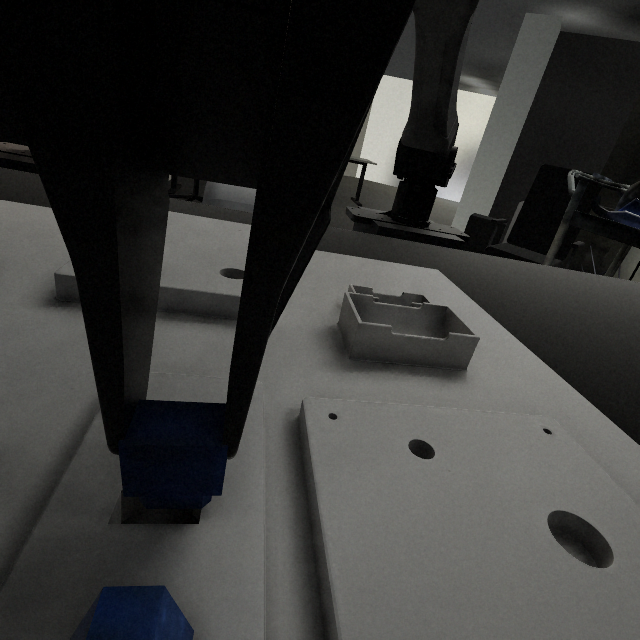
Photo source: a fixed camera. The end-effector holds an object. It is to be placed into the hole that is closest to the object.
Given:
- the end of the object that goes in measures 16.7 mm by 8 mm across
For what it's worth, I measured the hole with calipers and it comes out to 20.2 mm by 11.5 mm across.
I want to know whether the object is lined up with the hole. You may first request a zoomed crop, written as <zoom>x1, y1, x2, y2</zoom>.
<zoom>90, 360, 280, 550</zoom>
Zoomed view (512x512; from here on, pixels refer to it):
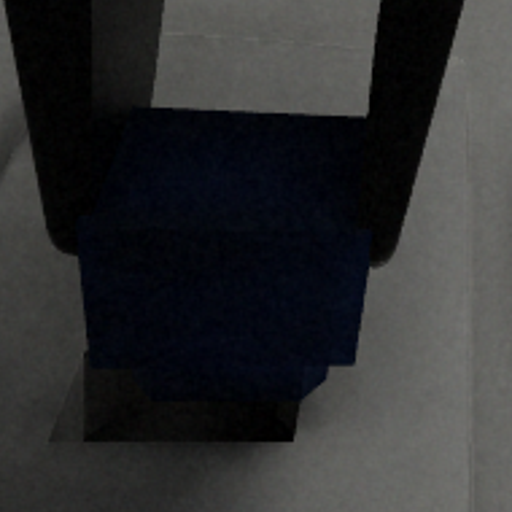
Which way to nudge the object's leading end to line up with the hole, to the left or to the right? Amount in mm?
3.8 mm left
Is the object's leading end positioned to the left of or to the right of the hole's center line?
Right
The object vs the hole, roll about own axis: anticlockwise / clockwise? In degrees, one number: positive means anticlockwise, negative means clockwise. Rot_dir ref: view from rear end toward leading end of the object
1
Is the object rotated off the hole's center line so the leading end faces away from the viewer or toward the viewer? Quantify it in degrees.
6° away
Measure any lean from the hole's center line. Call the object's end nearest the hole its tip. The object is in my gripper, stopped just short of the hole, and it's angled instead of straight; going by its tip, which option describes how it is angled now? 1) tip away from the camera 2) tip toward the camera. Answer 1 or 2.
1
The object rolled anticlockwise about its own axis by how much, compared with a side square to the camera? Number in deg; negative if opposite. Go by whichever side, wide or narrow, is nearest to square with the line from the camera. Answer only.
-8
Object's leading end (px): (235, 360)
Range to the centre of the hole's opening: 11.3 cm
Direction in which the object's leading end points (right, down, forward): [-0.21, 0.82, 0.53]
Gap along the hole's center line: 3.3 mm
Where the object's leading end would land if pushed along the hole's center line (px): (233, 385)
